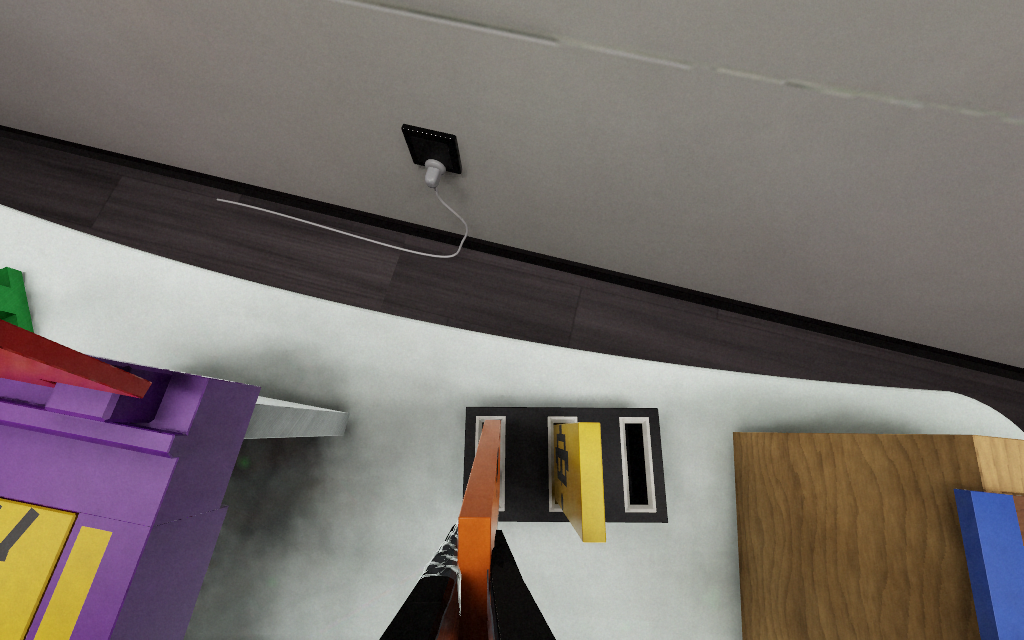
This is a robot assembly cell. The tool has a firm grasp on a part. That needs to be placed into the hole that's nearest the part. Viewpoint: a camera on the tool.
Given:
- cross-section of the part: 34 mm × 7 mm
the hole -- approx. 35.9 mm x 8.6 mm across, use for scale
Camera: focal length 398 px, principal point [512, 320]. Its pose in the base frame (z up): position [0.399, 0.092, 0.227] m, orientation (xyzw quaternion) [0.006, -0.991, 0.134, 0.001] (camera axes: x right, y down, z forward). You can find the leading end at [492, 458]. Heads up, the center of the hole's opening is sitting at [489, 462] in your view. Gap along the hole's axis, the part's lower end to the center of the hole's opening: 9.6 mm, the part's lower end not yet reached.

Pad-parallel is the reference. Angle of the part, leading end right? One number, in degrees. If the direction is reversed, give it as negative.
0
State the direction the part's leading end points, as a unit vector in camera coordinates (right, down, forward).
[-0.01, 0.03, 1.00]
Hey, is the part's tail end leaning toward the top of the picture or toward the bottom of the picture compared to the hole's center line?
down
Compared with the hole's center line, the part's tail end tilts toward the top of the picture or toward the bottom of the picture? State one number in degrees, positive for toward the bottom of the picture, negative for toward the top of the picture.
+14
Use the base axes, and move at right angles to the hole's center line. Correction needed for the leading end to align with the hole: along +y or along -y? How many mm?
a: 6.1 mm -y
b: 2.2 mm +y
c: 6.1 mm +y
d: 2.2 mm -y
b
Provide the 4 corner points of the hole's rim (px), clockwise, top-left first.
[479, 419], [502, 420], [500, 506], [477, 506]
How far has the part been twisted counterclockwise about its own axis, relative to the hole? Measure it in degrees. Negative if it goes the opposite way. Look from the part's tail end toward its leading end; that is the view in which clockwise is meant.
0
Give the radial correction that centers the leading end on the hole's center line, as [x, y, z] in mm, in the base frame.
[1.4, 2.2, 0.0]
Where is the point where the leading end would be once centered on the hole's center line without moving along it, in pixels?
[488, 463]
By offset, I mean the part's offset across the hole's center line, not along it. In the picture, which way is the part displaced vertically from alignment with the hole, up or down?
Up
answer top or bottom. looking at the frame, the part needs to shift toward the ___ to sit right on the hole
bottom
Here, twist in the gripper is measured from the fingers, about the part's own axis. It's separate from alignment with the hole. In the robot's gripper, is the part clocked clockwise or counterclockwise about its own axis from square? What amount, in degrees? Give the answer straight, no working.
clockwise, 1°
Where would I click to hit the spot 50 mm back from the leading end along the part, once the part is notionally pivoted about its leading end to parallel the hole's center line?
[485, 469]
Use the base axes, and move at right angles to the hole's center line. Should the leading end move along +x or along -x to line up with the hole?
+x
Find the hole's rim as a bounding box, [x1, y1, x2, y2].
[477, 419, 502, 506]
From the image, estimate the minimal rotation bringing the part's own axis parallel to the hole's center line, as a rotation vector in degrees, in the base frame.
[14, 0, 0]
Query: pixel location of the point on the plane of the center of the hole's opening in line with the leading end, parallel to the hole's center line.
[493, 457]
